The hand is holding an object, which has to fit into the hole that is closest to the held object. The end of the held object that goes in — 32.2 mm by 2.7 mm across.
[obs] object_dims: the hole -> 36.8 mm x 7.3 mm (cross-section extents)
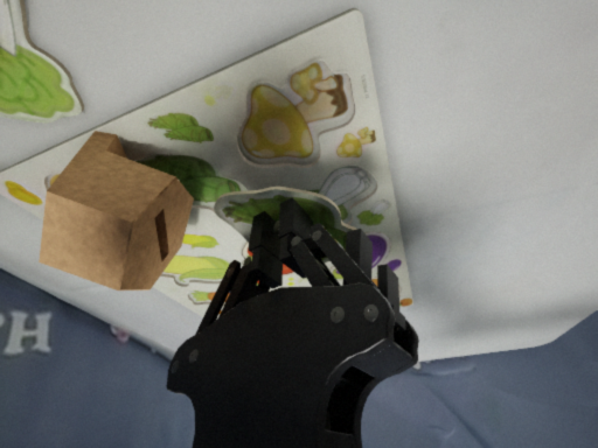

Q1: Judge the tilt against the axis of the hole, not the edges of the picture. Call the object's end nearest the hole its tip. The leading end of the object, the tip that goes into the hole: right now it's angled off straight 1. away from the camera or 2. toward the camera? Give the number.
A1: 2
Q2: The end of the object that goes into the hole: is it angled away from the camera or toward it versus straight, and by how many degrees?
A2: Toward the camera, 3.1°
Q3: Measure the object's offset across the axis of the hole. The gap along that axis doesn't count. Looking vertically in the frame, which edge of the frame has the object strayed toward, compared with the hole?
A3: The top edge
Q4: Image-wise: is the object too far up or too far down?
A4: Too far up
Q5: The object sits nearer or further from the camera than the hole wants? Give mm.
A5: Nearer, 5 mm.
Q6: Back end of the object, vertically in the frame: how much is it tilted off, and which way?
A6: 3.1°, up
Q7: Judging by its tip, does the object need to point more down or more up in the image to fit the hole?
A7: up
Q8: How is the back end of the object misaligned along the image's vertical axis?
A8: Tilted up
